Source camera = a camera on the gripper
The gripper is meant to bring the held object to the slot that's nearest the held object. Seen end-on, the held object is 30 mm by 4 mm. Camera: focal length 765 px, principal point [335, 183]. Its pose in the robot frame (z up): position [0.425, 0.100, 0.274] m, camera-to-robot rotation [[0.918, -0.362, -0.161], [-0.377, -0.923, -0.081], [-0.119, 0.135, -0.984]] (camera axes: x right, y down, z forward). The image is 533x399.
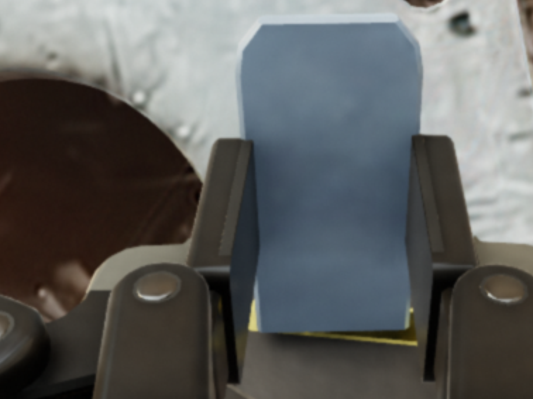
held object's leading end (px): [333, 324]
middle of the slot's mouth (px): [350, 320]
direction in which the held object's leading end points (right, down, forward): [0.01, 0.85, 0.53]
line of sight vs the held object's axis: 47 degrees
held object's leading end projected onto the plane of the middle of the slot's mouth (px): [332, 336]

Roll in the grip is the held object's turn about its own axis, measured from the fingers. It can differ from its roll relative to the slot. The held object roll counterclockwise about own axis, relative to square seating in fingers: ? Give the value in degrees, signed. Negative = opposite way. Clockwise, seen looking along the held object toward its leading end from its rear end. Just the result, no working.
+1

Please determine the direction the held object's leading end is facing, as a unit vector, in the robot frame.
[-0.38, -0.83, -0.41]

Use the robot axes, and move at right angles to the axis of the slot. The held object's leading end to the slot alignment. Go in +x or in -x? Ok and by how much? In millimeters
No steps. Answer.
4 mm +x

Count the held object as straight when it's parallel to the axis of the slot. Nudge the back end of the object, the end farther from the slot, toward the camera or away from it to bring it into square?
Toward the camera

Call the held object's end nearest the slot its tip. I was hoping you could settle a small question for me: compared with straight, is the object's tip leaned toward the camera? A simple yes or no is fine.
Yes

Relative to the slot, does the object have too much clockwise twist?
No.

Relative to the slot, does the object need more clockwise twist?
Yes.

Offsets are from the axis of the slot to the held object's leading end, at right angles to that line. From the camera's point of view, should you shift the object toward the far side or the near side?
The far side

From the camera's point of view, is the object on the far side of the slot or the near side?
The near side

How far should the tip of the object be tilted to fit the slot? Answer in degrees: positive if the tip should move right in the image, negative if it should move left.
-2°

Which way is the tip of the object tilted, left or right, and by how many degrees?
Right, 2 degrees

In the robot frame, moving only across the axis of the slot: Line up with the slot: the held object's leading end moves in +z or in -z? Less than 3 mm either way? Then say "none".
-z
